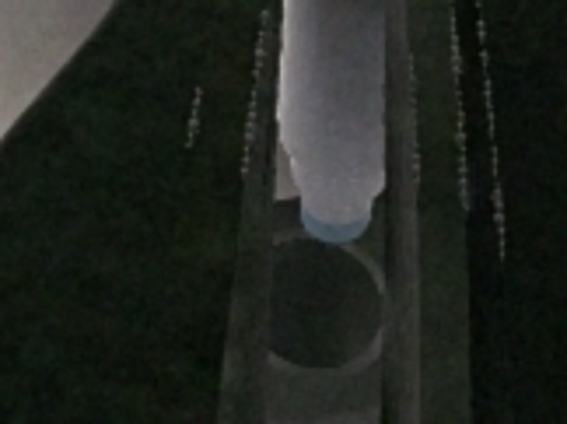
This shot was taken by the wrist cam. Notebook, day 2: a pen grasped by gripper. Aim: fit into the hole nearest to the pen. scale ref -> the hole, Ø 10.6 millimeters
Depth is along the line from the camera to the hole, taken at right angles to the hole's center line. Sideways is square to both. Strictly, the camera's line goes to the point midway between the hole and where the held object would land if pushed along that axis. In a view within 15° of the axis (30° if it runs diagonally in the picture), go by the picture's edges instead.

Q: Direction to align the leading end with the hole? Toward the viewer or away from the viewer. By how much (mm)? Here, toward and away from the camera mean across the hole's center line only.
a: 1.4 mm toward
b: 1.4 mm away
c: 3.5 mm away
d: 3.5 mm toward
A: d
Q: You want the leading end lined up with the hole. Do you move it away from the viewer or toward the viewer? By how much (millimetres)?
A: Toward, 3.5 mm
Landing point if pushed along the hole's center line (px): [321, 260]
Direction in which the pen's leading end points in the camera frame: [0.01, 0.55, 0.83]
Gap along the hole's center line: 3.6 mm
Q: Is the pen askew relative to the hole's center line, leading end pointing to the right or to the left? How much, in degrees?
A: Right, 10 degrees
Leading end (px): [332, 239]
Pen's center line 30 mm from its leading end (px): [356, 11]
